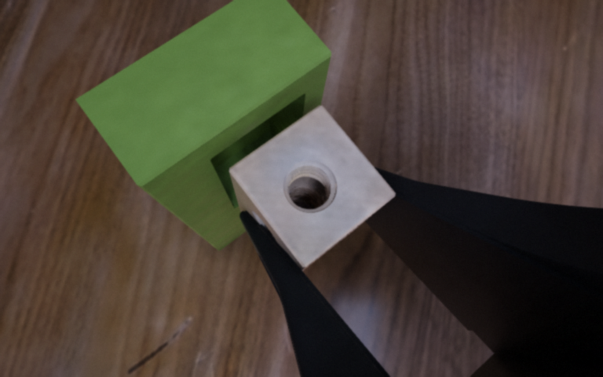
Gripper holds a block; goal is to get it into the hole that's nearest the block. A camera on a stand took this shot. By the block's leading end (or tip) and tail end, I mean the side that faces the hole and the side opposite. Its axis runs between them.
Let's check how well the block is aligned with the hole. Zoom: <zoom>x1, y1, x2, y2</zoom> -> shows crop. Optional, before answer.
<zoom>90, 0, 420, 330</zoom>
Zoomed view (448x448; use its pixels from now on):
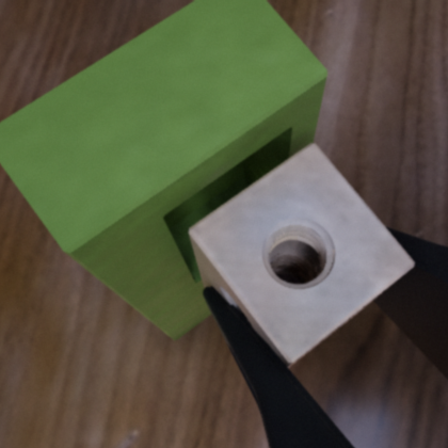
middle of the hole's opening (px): (235, 219)
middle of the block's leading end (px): (249, 231)
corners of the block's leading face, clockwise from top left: (186, 229), (314, 139), (288, 232), (204, 293)
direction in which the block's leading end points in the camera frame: [-0.62, -0.77, 0.15]
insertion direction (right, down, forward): [-0.62, -0.77, 0.16]
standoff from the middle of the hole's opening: 5.7 mm
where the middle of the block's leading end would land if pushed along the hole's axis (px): (234, 212)

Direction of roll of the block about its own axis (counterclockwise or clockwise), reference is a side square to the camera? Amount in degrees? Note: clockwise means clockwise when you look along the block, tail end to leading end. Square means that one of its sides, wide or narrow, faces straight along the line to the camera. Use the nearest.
clockwise, 11 degrees

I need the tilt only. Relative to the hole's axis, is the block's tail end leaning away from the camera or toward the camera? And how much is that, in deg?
away, 1 degree

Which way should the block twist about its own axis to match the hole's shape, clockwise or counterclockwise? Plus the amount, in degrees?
counterclockwise, 2 degrees

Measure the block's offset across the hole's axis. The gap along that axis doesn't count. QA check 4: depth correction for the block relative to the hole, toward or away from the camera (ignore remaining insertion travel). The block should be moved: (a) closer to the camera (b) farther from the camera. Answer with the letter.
b

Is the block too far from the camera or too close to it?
Too close to the camera, by 5.5 mm.
